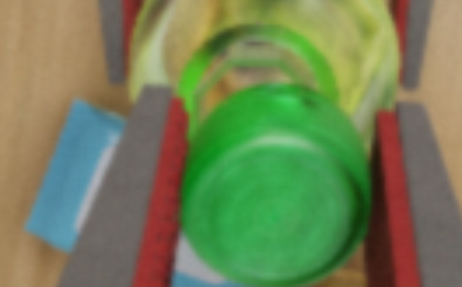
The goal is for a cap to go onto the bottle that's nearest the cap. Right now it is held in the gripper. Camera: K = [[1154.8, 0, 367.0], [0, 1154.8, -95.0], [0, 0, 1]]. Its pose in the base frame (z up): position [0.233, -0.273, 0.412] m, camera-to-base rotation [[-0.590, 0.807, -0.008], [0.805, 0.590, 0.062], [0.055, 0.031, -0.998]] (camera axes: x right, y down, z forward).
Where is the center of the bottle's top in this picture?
(254, 118)
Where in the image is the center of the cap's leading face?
(277, 156)
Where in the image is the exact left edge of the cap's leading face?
(191, 158)
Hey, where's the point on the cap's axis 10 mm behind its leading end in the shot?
(276, 191)
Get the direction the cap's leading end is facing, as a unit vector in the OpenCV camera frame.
[-0.06, -0.34, 0.94]
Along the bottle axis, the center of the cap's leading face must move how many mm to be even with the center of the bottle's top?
Can't tell exactly from nearly end-on: probably 15 to 38 mm. A look from the side would help.
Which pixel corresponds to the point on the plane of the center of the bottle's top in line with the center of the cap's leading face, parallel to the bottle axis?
(280, 122)
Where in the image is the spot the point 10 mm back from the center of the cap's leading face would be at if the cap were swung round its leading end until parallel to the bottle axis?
(275, 172)
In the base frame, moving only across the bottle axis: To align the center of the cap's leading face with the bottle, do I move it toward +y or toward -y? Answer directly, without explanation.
-y
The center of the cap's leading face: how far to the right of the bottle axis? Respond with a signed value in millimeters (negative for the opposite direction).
4.8
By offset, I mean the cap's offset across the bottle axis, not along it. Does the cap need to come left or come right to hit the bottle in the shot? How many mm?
Left, 4.8 mm
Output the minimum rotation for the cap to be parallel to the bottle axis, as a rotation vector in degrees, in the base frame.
[11, -14, 0]
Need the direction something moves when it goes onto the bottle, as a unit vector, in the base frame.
[0.00, 0.00, -1.00]
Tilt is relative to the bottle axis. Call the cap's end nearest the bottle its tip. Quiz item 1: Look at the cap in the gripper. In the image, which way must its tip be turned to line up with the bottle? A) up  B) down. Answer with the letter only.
B
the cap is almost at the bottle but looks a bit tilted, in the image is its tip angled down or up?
its tip is angled up.
